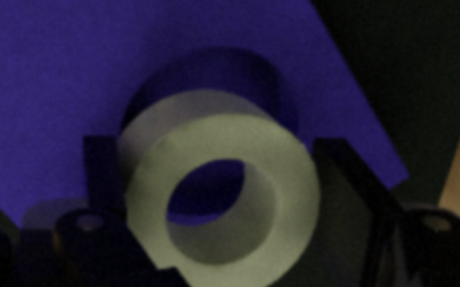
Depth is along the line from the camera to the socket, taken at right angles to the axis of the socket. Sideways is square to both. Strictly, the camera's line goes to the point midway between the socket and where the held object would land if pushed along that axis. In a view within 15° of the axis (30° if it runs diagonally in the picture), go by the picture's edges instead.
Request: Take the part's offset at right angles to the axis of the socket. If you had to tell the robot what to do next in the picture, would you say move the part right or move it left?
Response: I'd say move it right.

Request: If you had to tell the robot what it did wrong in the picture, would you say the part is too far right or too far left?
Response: I'd say it's too far left.

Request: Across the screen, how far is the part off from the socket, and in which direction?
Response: 8.5 mm to the left

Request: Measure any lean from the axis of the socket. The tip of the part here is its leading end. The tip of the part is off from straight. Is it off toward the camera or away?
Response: away
